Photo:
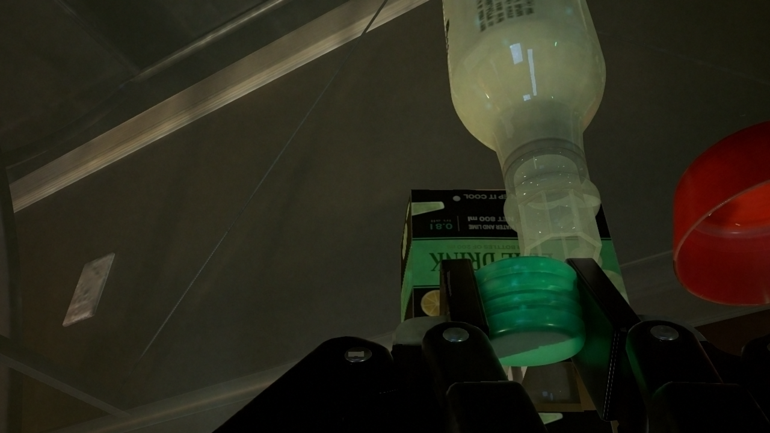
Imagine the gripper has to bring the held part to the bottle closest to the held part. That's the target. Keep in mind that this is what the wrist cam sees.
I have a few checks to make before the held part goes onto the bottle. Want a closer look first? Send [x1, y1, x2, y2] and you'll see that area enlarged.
[420, 153, 700, 433]
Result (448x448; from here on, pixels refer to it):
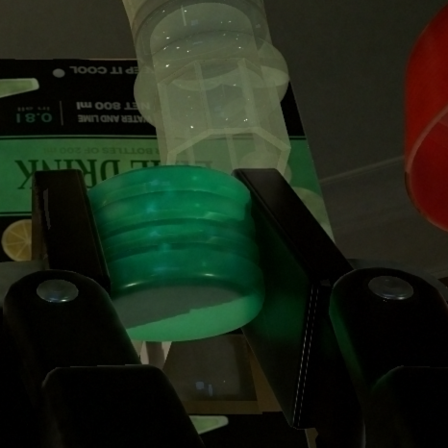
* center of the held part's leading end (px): [162, 202]
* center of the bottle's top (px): [225, 165]
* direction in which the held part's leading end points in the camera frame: [0.01, -0.85, 0.52]
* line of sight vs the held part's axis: 64°
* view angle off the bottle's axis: 55°
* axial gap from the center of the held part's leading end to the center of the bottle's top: 10.7 mm
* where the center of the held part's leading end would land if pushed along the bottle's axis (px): [154, 145]
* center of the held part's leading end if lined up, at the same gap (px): [237, 221]

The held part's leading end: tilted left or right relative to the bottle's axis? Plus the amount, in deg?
right, 2°

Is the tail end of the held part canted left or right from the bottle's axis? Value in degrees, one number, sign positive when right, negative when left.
-2

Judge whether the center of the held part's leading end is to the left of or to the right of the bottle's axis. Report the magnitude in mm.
left, 10.3 mm

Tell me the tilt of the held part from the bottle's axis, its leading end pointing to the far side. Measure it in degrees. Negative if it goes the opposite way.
-8

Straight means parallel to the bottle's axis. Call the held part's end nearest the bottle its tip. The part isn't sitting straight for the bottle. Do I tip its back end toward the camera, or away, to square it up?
Toward

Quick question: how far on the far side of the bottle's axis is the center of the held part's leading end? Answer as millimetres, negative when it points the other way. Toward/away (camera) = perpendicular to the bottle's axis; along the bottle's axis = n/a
-8.1
